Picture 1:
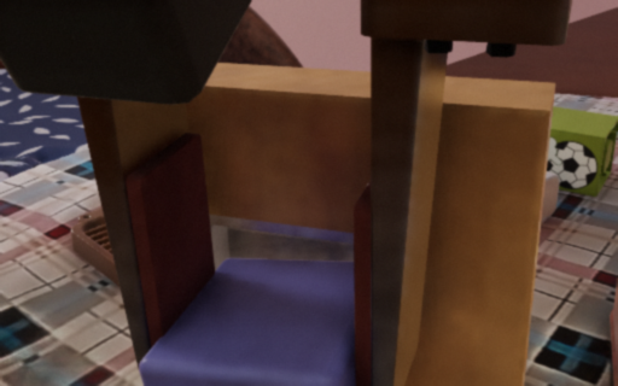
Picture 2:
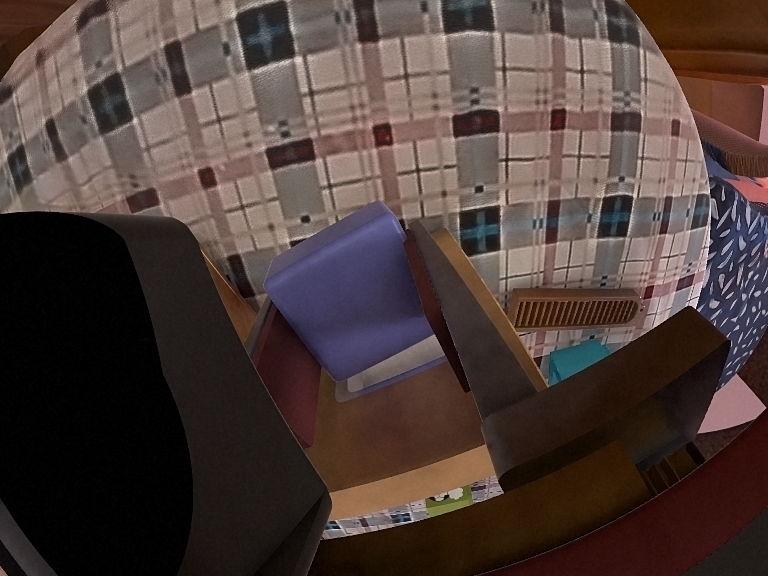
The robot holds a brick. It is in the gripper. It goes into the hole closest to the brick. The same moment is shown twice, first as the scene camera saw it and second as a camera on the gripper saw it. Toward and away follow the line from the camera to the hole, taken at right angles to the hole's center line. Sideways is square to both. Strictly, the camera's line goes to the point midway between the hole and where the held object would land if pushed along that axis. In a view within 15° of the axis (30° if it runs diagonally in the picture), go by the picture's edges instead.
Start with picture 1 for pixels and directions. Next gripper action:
Turn the brick 7° clockwise, as seen from its tail end. Move the brick 4.0 mm left and 3.3 mm farther from the camera. Then slide it straight in.

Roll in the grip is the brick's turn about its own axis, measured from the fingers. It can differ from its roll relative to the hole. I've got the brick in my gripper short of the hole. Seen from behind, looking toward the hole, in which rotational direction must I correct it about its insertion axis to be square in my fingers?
Clockwise

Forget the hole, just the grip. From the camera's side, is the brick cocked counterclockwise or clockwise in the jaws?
counterclockwise
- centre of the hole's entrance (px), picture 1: (296, 284)
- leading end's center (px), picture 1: (311, 294)
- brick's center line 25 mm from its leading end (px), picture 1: (268, 365)
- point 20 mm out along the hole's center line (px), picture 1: (263, 333)
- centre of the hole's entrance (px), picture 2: (406, 342)
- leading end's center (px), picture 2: (387, 341)
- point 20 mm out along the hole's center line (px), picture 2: (379, 297)
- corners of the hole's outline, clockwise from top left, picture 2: (347, 344), (459, 295), (480, 339), (347, 394)
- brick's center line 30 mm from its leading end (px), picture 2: (340, 266)
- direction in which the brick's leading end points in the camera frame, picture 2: [0.44, 0.78, 0.45]
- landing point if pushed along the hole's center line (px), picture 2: (392, 350)
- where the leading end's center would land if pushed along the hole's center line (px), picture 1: (318, 284)

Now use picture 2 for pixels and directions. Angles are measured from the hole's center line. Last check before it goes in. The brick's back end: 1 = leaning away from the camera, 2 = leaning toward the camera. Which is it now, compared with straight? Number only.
1

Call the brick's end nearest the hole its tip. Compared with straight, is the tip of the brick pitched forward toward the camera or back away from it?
The tip is pitched forward toward the camera.
